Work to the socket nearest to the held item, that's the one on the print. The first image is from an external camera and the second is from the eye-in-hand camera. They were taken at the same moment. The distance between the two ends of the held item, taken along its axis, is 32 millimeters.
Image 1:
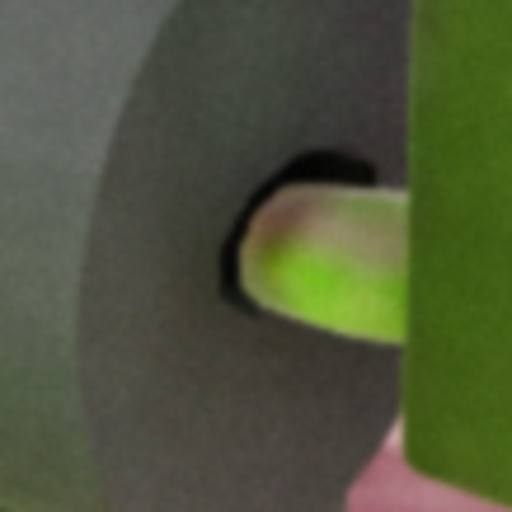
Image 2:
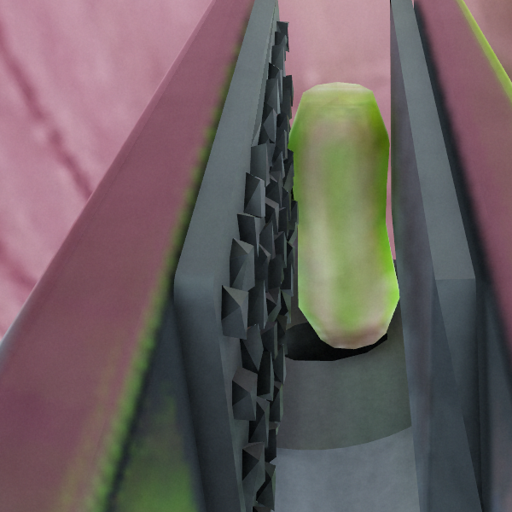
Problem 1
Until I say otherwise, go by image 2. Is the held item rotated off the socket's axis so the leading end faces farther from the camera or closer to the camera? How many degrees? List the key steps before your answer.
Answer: If it were straight, the held item would be seen about 51° from end-on
It's seen about 46° from end-on
Its tail end leans 51 - 46 = 5° closer to the camera, so its leading end points farther from the camera
So: 5° farther
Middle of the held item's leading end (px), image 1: (286, 244)
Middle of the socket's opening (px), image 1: (301, 229)
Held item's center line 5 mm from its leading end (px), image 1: (372, 260)
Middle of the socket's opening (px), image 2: (329, 338)
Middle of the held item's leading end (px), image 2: (353, 331)
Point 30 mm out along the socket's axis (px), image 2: (297, 110)
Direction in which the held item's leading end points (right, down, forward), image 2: [0.08, 0.80, 0.59]
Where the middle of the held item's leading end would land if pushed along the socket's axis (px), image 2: (353, 338)
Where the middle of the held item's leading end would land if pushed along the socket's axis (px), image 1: (267, 239)

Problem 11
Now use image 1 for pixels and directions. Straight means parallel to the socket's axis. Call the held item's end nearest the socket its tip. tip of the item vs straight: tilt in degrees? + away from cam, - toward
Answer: +3°

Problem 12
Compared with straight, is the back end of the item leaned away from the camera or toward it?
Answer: Toward the camera
